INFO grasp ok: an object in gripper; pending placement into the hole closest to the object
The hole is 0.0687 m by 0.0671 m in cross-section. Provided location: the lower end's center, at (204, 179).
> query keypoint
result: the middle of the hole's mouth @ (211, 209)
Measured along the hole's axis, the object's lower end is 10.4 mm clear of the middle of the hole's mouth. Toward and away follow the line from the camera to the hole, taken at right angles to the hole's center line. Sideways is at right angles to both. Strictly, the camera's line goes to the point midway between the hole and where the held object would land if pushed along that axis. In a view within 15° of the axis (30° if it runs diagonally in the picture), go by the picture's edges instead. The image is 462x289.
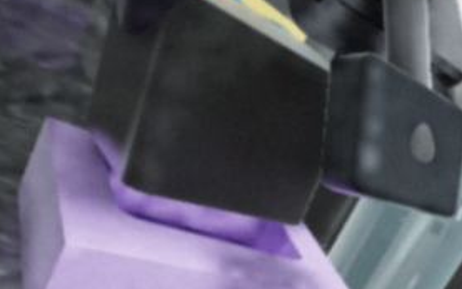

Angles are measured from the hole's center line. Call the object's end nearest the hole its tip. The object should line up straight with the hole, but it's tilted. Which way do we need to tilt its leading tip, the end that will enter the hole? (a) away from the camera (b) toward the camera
b

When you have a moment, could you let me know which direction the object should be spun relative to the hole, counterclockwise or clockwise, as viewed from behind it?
Clockwise

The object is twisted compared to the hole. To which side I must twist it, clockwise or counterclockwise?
Clockwise

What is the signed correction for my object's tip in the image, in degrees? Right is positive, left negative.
-5°

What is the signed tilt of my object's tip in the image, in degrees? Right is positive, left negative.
5°

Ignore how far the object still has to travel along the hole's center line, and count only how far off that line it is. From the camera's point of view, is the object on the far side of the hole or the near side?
The far side

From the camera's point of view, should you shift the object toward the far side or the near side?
The near side

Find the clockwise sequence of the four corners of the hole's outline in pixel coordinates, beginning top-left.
(100, 146), (270, 206), (305, 262), (119, 214)

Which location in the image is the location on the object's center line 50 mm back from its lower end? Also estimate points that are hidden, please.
(234, 90)

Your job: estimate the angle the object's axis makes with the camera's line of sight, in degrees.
68°

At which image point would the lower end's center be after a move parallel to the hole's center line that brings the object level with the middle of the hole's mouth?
(196, 195)
